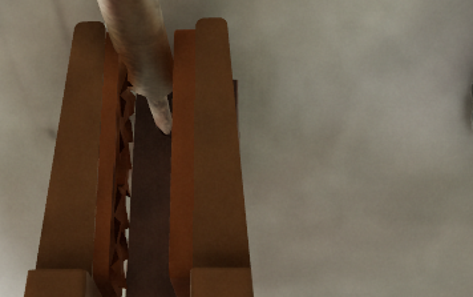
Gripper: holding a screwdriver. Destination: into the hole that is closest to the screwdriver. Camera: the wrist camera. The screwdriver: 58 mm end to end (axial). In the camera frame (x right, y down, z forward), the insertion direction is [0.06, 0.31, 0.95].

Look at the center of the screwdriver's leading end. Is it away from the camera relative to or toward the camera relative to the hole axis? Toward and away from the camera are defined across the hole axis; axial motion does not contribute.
Toward
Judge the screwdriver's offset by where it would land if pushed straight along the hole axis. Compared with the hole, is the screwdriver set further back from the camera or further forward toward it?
Further forward
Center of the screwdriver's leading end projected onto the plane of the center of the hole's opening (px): (171, 146)
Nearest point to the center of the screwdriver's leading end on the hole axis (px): (173, 110)
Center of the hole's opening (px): (176, 125)
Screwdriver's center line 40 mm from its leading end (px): (131, 10)
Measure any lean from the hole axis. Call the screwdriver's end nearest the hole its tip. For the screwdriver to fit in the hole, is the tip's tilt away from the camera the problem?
No
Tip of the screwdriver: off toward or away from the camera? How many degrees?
Toward, 6°
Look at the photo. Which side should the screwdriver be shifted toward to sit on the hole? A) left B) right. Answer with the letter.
B
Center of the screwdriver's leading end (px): (167, 132)
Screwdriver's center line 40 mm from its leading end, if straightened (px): (140, 37)
